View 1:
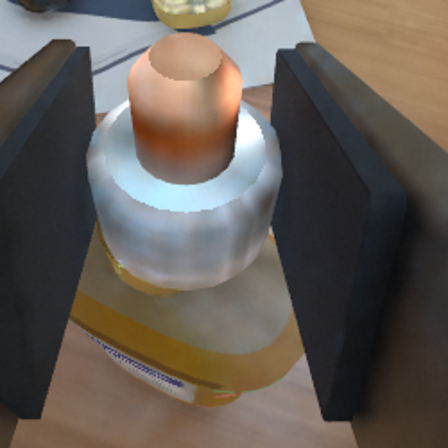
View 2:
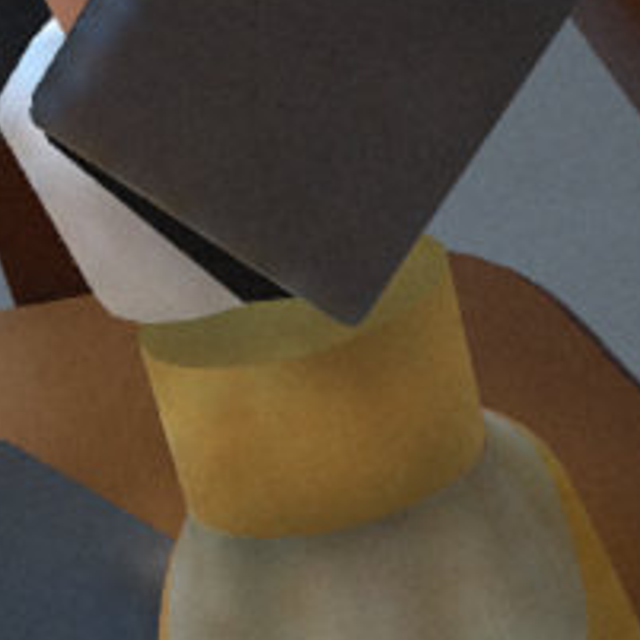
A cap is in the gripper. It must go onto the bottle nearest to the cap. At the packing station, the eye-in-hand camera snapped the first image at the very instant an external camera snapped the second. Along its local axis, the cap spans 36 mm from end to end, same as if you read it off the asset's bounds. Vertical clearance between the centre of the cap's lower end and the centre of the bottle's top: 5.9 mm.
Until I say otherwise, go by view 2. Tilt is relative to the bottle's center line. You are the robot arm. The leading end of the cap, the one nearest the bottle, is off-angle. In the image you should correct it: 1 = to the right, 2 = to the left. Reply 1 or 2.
2

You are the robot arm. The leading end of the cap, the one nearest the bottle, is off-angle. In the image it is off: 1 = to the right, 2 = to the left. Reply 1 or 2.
1

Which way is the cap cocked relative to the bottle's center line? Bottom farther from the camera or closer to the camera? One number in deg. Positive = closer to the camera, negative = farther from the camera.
-5

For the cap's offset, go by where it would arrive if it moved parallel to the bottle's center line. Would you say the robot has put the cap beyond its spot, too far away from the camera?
Yes

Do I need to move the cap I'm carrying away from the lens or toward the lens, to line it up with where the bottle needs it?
I need to move it toward the lens.
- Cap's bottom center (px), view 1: [185, 214]
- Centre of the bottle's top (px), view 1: [159, 214]
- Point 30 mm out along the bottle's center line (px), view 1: [149, 137]
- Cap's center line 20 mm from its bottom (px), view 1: [185, 141]
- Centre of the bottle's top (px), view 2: [290, 294]
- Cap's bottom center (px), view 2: [266, 202]
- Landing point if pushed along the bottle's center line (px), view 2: [284, 269]
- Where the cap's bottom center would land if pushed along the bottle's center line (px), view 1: [185, 225]

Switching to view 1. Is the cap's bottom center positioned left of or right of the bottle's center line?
Right

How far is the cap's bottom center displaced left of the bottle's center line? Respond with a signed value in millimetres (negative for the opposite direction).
-5.0

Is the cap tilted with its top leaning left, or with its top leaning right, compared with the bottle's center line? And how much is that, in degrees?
1 degree right
